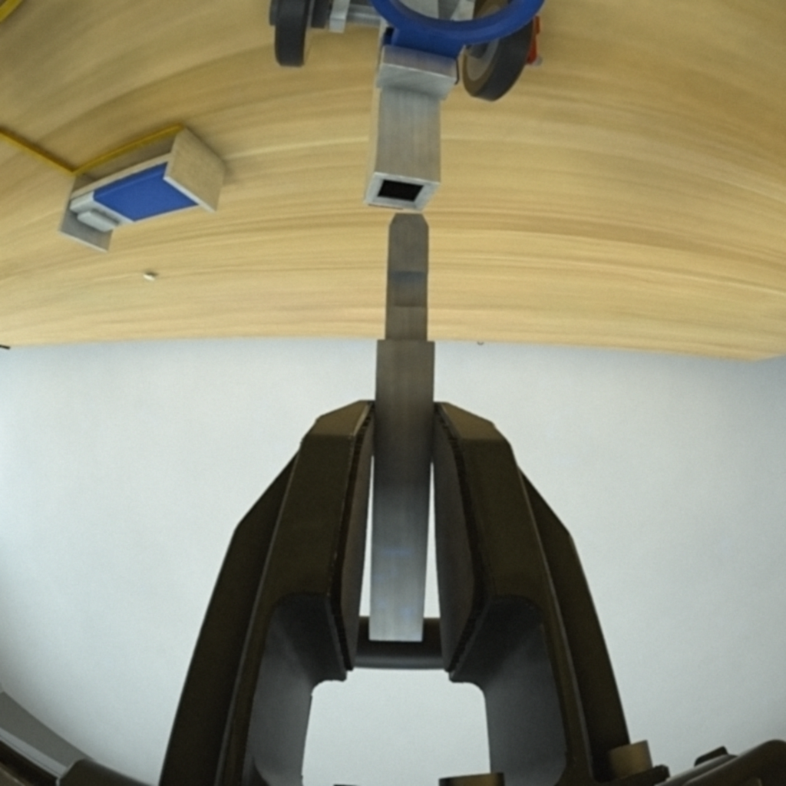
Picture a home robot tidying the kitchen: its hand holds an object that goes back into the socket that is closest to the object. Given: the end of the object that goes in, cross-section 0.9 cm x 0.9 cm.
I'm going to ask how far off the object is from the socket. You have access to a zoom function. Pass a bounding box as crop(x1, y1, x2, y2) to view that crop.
crop(340, 150, 520, 330)
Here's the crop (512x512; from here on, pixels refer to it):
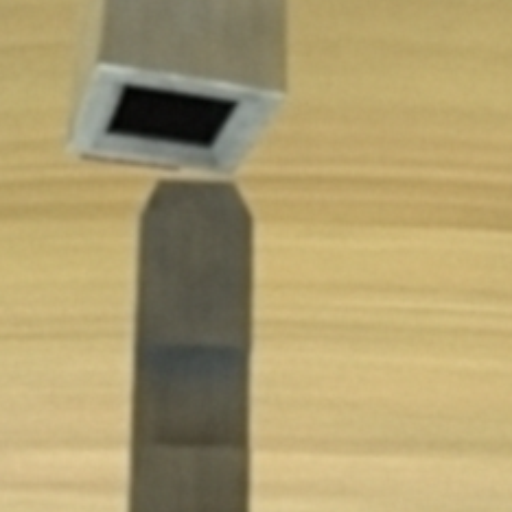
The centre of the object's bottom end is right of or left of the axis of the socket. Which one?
right
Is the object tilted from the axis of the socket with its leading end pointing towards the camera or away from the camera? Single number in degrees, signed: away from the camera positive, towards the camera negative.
0
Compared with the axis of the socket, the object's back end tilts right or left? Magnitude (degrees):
1 deg right
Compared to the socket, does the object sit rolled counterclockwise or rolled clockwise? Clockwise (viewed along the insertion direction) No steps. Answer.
counterclockwise
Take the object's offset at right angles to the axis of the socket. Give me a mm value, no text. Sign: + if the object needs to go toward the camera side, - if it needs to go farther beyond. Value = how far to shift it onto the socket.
3.1
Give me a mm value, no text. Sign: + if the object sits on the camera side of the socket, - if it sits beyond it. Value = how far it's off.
-3.1
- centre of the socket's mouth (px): (170, 125)
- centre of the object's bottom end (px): (195, 195)
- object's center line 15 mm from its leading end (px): (191, 363)
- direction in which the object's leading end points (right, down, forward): [0.03, -1.00, 0.03]
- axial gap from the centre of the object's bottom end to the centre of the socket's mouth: 5.0 mm
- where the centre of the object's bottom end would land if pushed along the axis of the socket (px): (197, 144)
